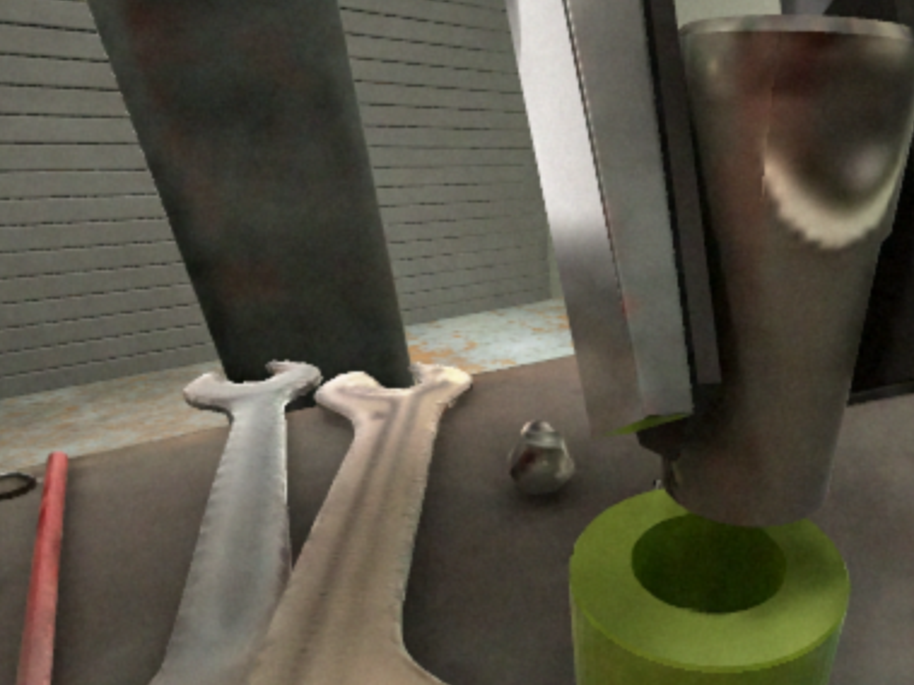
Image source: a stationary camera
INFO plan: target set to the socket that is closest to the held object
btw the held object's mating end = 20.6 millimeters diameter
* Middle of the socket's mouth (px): [708, 558]
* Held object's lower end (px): [743, 477]
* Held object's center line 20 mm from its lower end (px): [762, 316]
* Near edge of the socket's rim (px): [701, 613]
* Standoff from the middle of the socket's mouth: 15 mm
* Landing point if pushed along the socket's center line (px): [733, 568]
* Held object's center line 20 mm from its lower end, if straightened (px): [762, 315]
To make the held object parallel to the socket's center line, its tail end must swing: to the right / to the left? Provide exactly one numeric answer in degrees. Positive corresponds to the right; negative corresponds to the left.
0
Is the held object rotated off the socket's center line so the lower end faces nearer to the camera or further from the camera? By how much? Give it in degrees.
1 deg further
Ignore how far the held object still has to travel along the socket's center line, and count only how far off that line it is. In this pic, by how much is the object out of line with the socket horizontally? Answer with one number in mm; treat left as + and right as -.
-3 mm
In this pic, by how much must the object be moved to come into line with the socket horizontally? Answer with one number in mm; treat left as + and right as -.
+3 mm
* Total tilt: 1 deg
